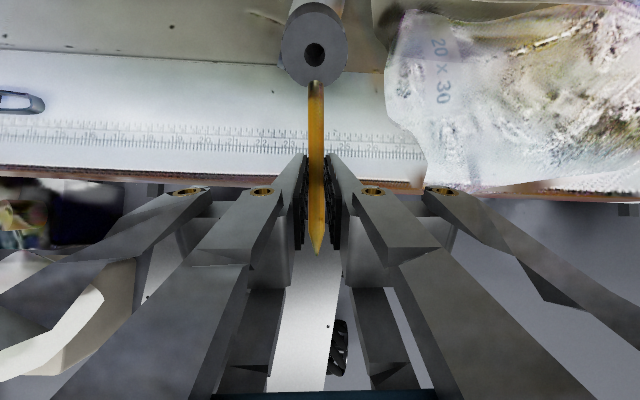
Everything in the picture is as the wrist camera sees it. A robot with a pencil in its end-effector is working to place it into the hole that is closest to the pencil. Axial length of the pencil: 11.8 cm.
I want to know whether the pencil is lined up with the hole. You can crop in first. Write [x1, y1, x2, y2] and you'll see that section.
[240, 10, 370, 140]
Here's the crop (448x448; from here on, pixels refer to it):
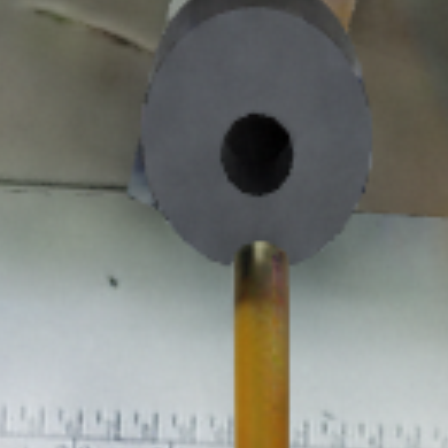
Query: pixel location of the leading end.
(260, 257)
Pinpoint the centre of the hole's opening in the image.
(257, 156)
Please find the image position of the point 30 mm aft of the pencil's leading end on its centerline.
(261, 392)
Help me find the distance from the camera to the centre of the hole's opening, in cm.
18.6 cm
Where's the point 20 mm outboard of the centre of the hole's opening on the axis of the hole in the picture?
(258, 200)
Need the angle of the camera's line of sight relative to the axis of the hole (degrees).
21°
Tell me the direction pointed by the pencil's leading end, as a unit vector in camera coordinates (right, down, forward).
[-0.01, -0.99, 0.15]
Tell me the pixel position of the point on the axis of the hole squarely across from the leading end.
(258, 209)
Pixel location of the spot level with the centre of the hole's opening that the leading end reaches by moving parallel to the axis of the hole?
(259, 202)
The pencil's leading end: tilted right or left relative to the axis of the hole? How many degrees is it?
Right, 1°
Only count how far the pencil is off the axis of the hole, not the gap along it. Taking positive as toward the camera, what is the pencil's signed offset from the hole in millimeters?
-9 mm
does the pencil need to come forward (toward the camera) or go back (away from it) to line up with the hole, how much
forward, 9 mm
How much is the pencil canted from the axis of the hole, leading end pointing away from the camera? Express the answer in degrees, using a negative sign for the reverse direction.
-25
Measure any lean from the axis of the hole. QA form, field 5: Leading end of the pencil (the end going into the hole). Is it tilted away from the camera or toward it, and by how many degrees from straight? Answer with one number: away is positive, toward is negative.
-25°
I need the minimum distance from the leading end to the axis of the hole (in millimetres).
9 mm
